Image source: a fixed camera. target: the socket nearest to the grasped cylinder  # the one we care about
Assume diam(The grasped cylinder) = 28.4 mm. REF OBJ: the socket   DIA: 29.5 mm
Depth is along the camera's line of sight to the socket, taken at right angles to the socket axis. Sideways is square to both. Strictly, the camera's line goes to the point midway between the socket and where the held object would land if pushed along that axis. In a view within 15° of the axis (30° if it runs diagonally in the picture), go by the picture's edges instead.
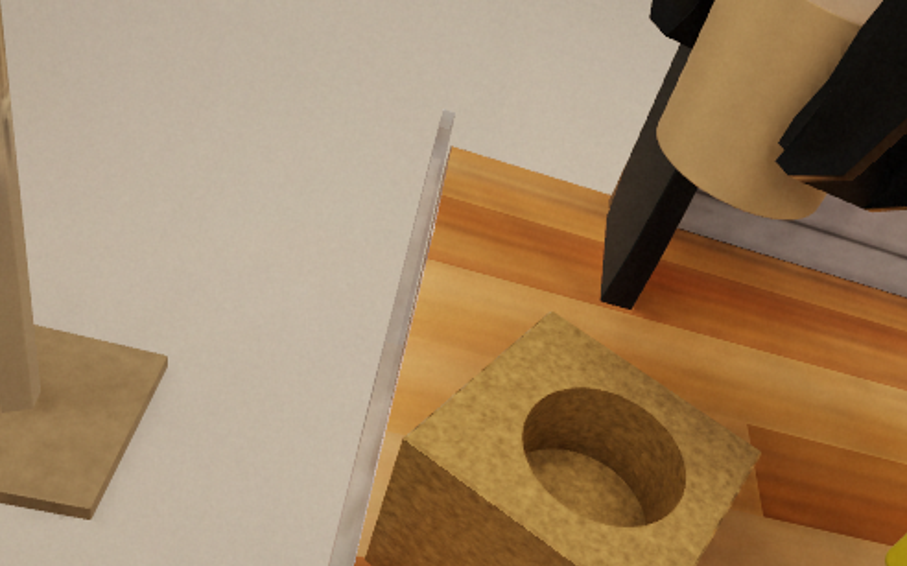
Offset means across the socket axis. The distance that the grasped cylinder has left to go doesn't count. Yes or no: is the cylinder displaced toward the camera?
No
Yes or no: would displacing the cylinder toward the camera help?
Yes
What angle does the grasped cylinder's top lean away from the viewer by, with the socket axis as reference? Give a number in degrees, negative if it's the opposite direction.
1
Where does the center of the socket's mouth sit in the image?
(605, 453)
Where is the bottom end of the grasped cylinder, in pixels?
(738, 164)
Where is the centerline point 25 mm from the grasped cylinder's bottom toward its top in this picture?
(820, 15)
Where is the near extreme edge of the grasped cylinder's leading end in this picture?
(717, 200)
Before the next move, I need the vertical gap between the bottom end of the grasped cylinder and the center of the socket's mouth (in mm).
45 mm
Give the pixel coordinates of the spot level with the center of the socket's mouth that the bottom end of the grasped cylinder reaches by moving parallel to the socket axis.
(633, 356)
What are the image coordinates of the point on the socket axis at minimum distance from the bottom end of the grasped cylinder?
(721, 251)
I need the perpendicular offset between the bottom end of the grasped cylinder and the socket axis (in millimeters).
27 mm
